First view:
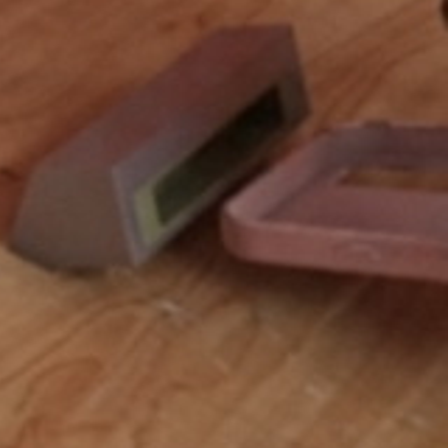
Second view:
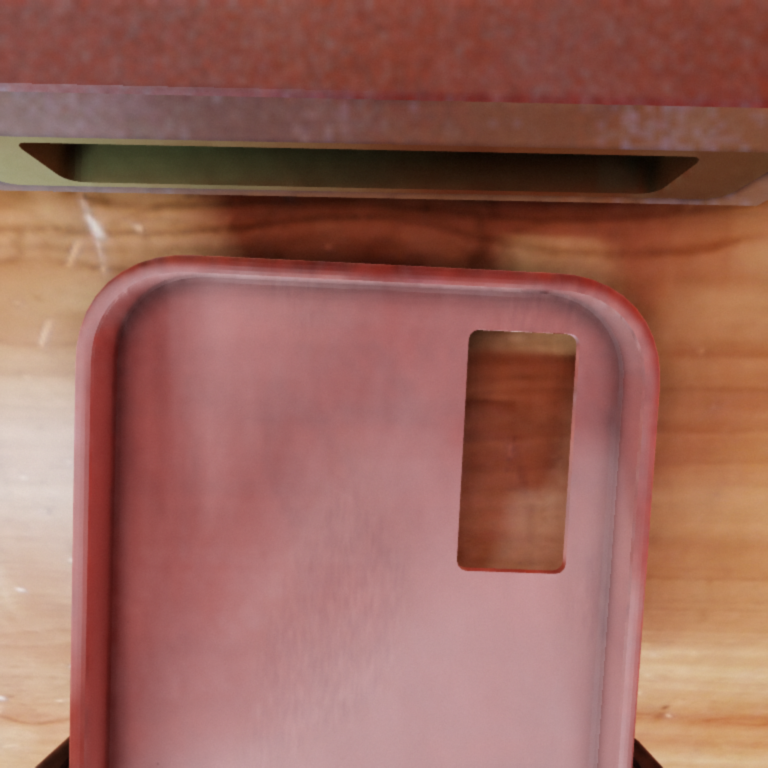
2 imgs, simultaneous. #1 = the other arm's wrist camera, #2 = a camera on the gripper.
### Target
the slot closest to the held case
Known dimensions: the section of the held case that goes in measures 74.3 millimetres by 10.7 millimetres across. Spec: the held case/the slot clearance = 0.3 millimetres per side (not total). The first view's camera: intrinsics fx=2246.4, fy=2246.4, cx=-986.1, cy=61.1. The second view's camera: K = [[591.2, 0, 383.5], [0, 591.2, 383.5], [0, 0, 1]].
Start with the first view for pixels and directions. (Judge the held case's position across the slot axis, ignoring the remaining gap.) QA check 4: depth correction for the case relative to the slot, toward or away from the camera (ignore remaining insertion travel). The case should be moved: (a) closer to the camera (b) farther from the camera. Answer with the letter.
a
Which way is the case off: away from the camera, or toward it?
away
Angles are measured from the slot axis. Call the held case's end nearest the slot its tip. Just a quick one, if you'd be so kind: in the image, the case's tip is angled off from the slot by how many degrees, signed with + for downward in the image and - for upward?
-5.5°
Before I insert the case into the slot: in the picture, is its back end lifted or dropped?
Dropped
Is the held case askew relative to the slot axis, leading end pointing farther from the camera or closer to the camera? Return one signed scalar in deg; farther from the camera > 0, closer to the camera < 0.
-0.4
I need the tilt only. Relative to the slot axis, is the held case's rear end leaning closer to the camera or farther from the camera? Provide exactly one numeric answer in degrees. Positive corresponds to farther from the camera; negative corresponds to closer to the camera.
0.4
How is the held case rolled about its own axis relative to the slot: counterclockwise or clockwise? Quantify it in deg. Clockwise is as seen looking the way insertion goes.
clockwise, 1.2°
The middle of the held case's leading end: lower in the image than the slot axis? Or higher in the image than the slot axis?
lower
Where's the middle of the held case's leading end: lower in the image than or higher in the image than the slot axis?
lower
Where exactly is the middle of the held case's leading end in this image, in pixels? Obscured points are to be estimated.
[270, 185]
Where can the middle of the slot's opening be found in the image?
[221, 153]
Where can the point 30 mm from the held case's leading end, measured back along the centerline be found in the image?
[400, 195]
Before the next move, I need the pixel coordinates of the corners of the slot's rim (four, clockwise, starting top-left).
[151, 186], [277, 81], [286, 122], [161, 229]
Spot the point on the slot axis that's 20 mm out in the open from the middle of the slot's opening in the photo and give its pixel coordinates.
[304, 151]
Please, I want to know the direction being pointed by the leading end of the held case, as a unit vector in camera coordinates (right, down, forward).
[-0.61, -0.04, 0.79]
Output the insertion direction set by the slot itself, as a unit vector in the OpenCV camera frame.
[-0.60, 0.05, 0.80]
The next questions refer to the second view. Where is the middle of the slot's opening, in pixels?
[361, 170]
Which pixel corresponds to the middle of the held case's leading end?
[376, 268]
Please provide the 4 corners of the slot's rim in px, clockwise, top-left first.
[12, 142], [705, 156], [655, 194], [67, 181]
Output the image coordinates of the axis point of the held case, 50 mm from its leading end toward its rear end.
[360, 632]
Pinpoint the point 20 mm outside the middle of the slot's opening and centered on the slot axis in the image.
[358, 339]
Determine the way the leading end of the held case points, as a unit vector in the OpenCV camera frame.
[0.05, -1.00, -0.06]
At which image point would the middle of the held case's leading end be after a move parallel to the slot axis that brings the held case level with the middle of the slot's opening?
[377, 199]
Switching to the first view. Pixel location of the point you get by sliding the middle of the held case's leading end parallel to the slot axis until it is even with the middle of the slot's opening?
[232, 185]
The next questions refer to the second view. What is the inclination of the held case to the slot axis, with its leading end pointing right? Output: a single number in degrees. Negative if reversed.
1.5
